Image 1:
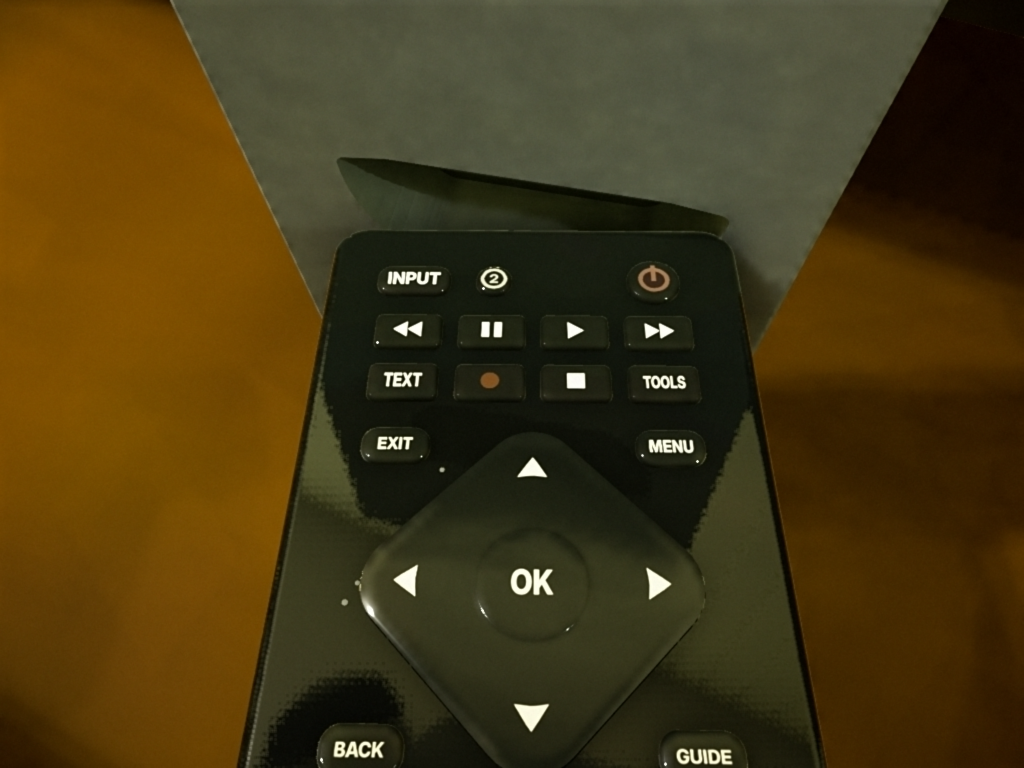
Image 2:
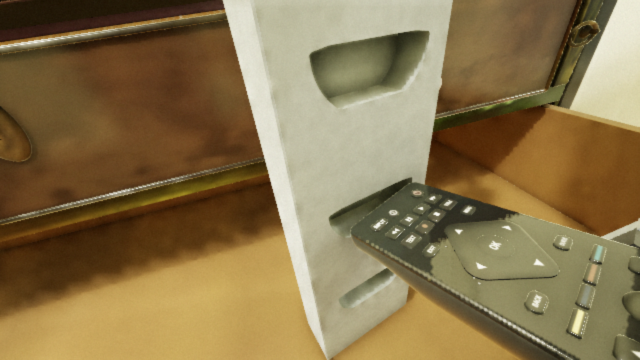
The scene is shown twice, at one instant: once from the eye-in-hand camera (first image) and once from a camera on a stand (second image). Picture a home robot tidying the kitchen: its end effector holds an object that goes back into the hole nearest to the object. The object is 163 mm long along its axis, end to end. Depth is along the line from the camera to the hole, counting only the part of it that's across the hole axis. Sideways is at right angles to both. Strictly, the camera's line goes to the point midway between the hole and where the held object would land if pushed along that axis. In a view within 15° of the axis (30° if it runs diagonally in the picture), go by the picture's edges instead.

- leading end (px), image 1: (532, 272)
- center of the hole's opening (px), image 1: (527, 231)
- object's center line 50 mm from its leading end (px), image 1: (531, 604)
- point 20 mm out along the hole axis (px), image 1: (497, 344)
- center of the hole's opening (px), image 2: (373, 209)
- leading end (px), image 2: (383, 216)
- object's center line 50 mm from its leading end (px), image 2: (488, 264)
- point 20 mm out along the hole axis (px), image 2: (400, 231)
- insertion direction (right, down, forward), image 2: [-0.49, -0.43, 0.75]
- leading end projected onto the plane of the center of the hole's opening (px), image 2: (376, 211)
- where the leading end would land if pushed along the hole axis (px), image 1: (540, 243)
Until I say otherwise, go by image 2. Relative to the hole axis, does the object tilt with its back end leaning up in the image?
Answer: yes
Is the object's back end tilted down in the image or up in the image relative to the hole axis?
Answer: up
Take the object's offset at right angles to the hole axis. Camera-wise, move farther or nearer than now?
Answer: Nearer
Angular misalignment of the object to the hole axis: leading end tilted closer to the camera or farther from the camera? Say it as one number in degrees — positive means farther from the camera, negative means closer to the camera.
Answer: -2
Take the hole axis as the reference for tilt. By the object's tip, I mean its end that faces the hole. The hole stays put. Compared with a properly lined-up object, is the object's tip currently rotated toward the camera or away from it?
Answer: The tip is rotated 2° toward the camera.
